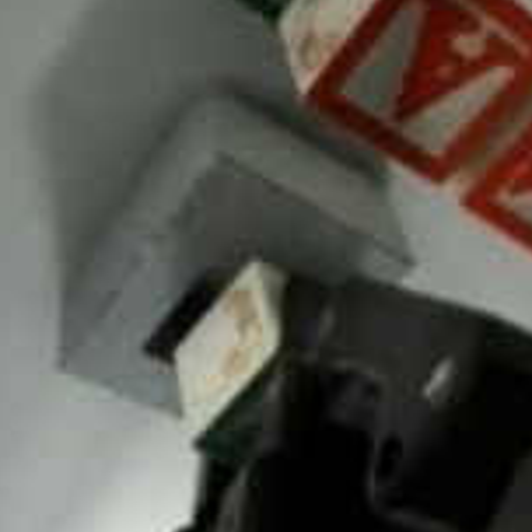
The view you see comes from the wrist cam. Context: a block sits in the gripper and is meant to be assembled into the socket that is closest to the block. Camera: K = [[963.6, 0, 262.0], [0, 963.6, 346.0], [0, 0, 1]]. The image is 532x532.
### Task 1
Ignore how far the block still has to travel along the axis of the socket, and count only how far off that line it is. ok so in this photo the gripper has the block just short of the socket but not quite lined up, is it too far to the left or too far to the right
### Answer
too far to the right
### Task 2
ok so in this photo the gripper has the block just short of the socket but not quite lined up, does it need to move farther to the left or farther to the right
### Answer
farther to the left
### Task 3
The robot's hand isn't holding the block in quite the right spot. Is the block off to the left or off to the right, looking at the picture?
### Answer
It's off to the right.
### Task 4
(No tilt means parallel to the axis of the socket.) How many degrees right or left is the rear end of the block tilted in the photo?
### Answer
4° right.
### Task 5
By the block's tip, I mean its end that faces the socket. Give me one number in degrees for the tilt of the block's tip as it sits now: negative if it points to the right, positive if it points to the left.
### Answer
+4°
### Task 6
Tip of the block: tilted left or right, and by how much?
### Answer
Left by 4°
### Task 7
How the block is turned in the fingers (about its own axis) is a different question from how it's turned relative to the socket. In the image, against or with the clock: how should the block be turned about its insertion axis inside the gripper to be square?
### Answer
against the clock
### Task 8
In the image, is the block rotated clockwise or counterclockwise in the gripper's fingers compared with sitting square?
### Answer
clockwise
